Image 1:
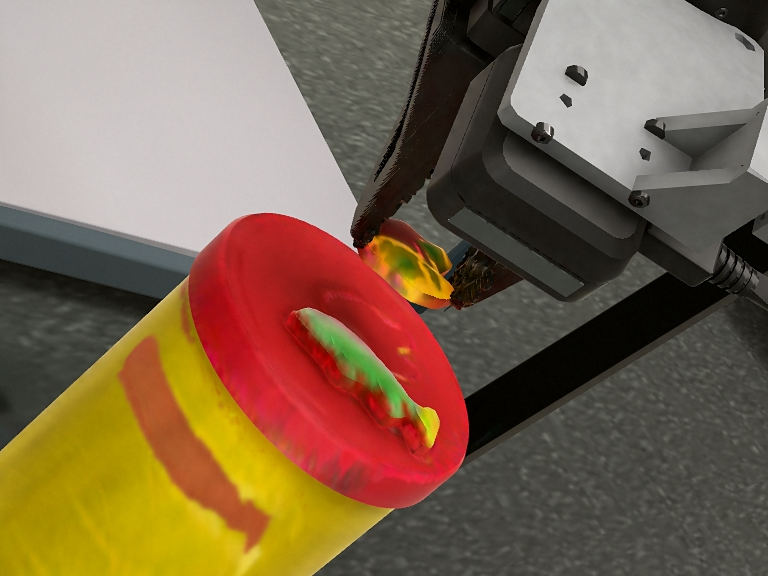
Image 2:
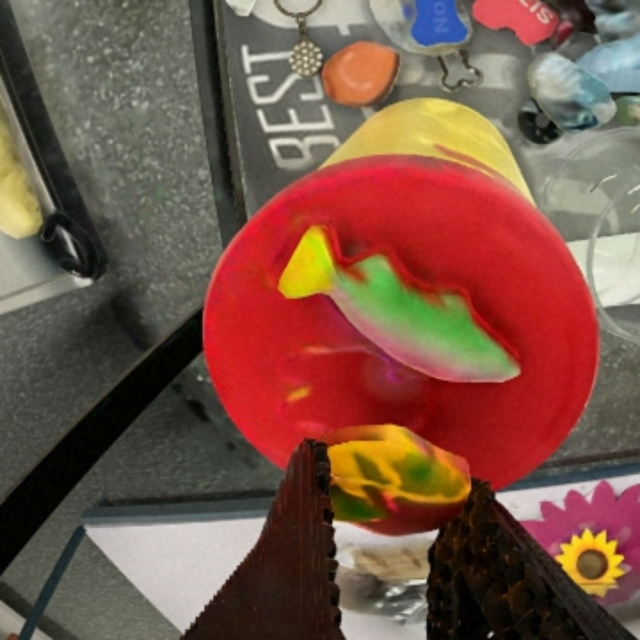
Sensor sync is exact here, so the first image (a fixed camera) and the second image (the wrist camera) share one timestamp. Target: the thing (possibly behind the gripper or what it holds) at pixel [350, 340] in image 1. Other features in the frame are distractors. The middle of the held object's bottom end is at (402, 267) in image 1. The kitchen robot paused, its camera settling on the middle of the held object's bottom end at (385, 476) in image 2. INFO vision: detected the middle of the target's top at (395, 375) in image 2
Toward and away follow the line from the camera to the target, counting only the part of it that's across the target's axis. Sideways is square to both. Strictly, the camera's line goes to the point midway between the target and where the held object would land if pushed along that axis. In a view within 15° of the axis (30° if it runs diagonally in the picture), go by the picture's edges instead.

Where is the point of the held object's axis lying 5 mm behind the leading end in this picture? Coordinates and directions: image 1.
(414, 255)
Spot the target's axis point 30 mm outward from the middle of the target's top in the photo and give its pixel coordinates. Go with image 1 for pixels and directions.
(429, 270)
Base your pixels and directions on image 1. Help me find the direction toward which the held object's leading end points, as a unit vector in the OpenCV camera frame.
[-0.62, 0.63, 0.46]
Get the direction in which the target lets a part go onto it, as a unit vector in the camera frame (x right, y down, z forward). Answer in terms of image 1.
[-0.67, 0.61, 0.42]
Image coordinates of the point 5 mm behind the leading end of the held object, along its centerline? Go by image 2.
(384, 495)
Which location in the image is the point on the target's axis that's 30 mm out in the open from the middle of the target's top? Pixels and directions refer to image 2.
(380, 477)
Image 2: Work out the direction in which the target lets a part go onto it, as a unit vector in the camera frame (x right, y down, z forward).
[0.12, -0.62, 0.77]
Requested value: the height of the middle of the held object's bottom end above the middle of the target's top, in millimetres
22.3
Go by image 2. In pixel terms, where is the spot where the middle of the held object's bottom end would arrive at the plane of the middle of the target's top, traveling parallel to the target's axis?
(395, 403)
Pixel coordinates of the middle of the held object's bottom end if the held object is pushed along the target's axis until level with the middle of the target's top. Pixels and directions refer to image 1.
(345, 319)
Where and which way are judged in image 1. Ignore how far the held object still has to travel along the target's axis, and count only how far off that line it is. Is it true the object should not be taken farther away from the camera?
Yes
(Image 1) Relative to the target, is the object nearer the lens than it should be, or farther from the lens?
Farther
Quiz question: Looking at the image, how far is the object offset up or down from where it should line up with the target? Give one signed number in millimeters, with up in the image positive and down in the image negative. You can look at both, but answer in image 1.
+5.1 mm
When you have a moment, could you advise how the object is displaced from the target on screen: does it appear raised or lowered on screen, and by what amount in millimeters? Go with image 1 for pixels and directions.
Raised, 5.1 mm
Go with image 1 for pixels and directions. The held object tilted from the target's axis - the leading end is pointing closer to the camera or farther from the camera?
farther
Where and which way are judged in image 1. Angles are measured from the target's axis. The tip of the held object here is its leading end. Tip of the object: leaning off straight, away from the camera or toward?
Away
